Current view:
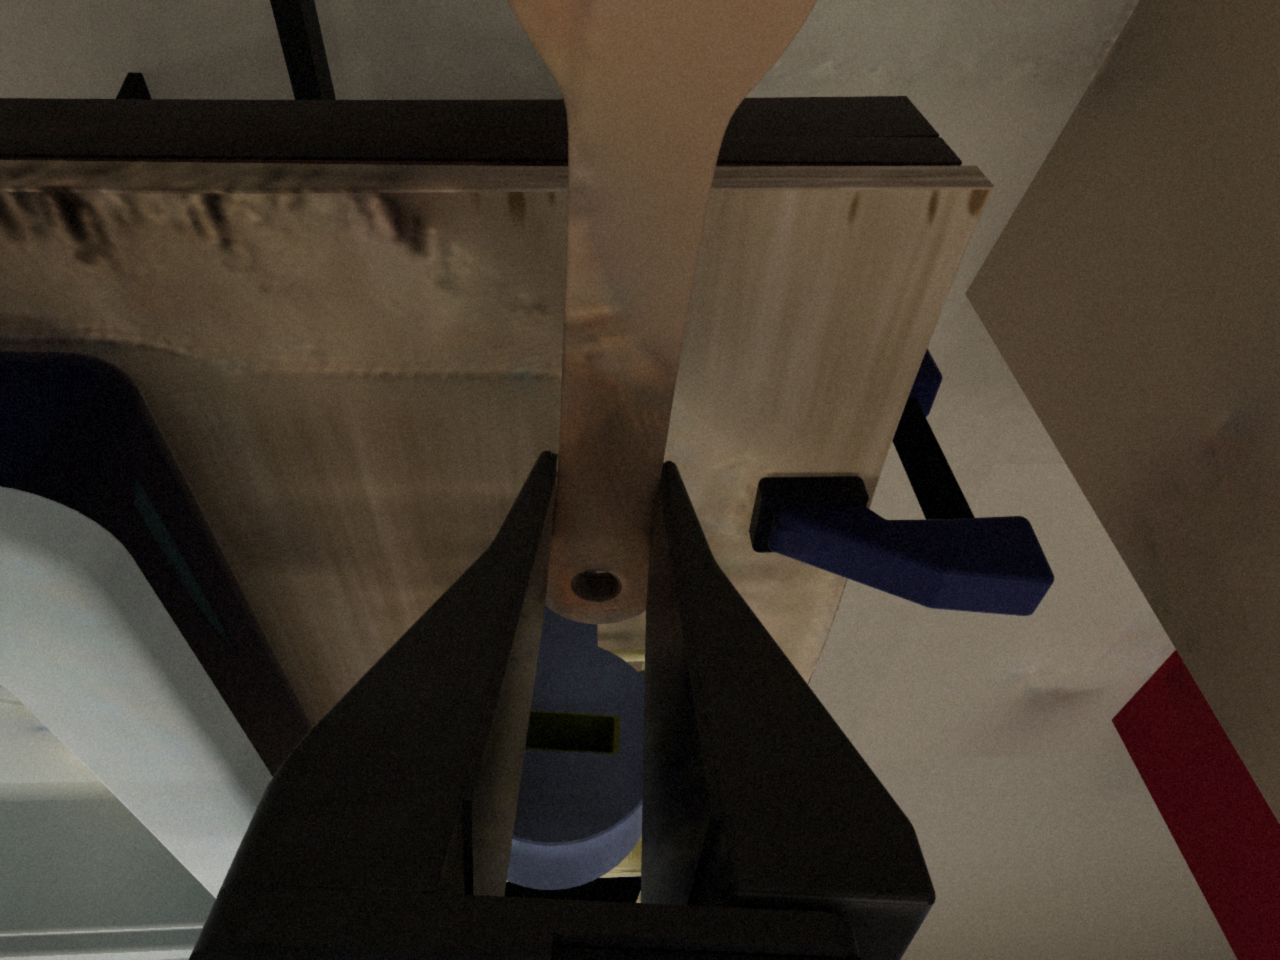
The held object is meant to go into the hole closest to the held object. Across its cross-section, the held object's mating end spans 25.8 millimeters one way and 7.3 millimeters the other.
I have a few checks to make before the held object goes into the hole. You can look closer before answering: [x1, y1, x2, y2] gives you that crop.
[380, 150, 1030, 800]
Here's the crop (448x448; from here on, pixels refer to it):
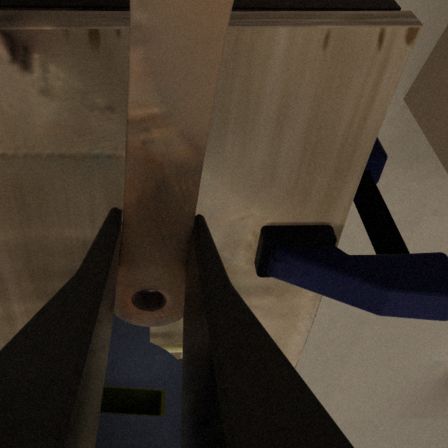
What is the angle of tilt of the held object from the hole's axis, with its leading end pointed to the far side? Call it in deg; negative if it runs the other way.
-1
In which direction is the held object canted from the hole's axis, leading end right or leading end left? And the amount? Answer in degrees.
1° left
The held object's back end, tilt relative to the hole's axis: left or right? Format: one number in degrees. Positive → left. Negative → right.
-1
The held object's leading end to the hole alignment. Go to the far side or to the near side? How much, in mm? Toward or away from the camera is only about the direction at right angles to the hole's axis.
5.8 mm to the near side
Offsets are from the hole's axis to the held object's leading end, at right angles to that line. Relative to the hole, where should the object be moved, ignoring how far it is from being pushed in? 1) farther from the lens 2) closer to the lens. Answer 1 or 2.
2
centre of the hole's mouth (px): [122, 400]
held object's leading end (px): [147, 317]
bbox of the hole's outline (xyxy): [80, 386, 161, 415]
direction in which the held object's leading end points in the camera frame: [-0.11, 0.72, 0.69]
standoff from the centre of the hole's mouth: 41.7 mm
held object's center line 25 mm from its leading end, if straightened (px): [151, 263]
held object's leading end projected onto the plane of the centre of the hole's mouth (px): [141, 386]
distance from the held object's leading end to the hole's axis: 8.8 mm
